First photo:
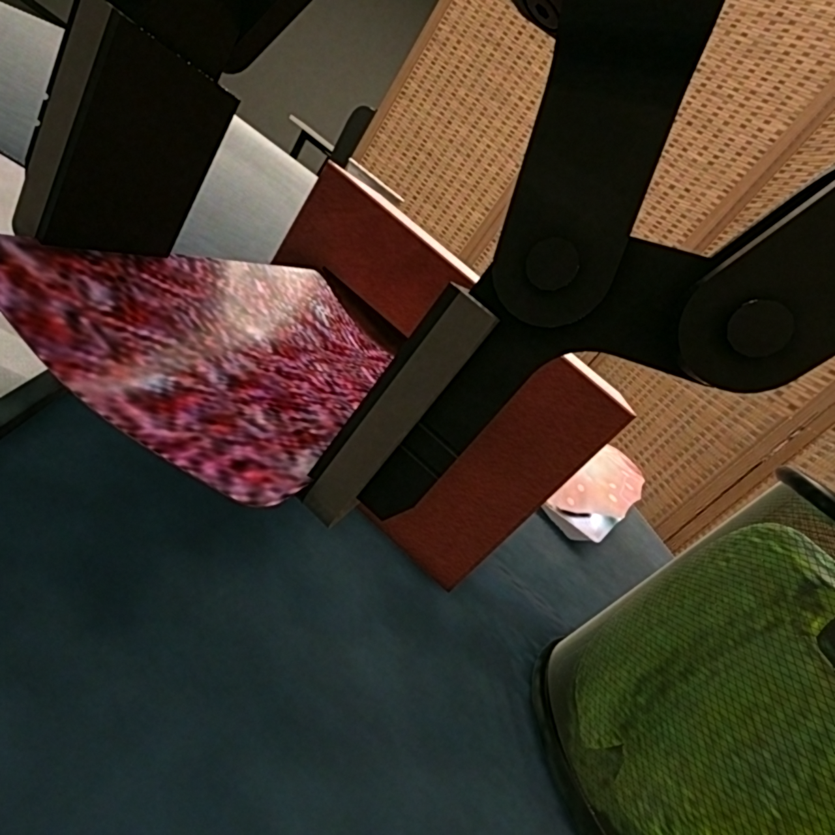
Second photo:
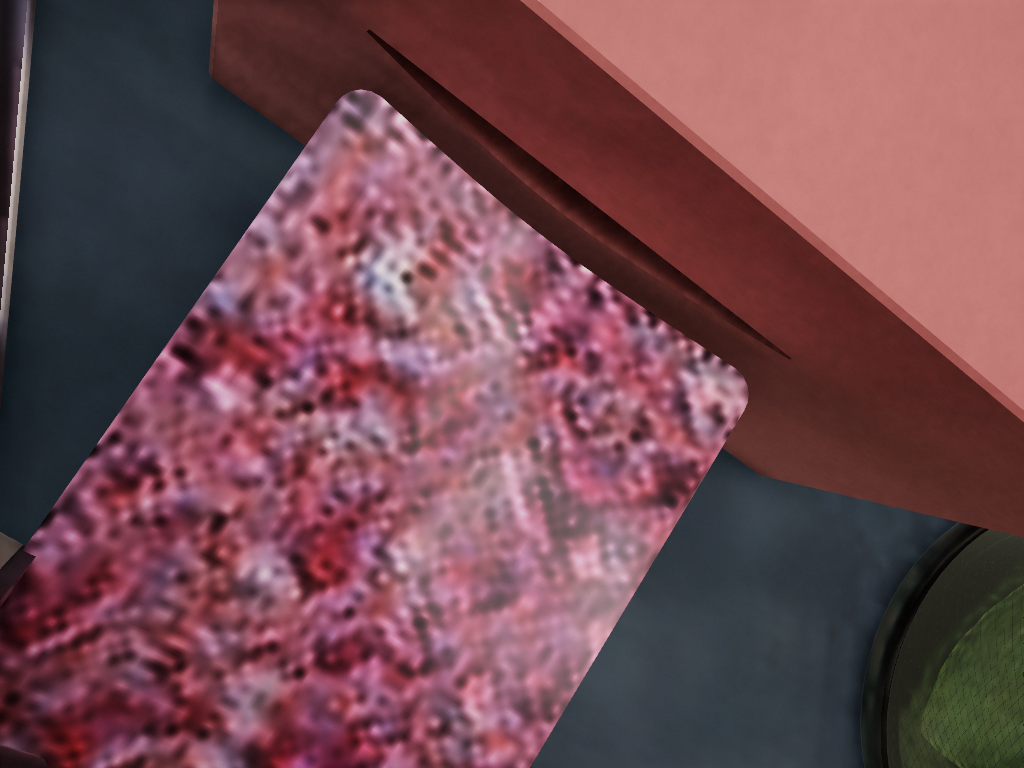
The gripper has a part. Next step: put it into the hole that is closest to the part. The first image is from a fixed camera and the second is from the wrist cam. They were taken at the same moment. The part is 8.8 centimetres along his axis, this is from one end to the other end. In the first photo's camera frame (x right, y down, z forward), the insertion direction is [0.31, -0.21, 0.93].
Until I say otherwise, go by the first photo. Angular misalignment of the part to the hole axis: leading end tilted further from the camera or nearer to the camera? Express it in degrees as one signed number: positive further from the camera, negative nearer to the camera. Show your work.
If it were straight, the part would be seen about 23° from end-on
It's seen about 24° from end-on
Its rear end leans 24 - 23 = 1° further from the camera, so its leading end points nearer to the camera
Final answer: -1
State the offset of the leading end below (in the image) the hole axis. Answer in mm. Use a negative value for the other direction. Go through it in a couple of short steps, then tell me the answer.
Leading end at [378, 336], hole at [384, 335]
Gap along the axis ≈ 3.9 mm
Pushed straight in, it lands at [383, 336]
Its miss has a component of 0.8 px toward the bottom of the picture
Scale that way ≈ 3.26 px/mm
Offset = 0.8 / 3.26 = 0.2 mm
Final answer: 0.2
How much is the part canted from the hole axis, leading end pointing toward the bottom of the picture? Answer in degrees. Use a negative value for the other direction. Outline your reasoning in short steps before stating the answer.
Leading end at [378, 336]
50 mm back along its center line: [277, 351]
If it were straight, that would be at [281, 346]
The difference has a component of 5.3 px toward the bottom of the picture
At about 5.11 px/mm, that's 5.3 / 5.11 = 1.0 mm
Its rear end leans asin(1.0 / 50) = 1° that way, so its leading end points toward the top of the picture
Final answer: -1
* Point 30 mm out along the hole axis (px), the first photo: [338, 339]
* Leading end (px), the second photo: [563, 242]
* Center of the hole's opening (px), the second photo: [582, 212]
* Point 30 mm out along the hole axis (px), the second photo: [434, 444]
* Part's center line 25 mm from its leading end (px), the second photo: [438, 435]
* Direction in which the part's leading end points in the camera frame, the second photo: [0.54, -0.84, 0.11]
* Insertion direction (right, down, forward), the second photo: [0.53, -0.84, 0.14]
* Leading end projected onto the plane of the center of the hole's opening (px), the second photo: [581, 213]
